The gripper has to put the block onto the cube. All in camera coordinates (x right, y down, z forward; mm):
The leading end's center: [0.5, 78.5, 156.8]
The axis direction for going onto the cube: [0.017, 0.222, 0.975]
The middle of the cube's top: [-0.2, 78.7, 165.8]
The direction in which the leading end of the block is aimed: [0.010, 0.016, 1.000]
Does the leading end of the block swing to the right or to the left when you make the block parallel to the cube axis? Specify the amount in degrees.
0°
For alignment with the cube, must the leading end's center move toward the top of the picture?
yes
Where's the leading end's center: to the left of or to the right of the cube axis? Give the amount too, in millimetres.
0.8 mm right
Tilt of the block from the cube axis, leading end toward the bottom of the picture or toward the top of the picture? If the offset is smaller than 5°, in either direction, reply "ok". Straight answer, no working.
up
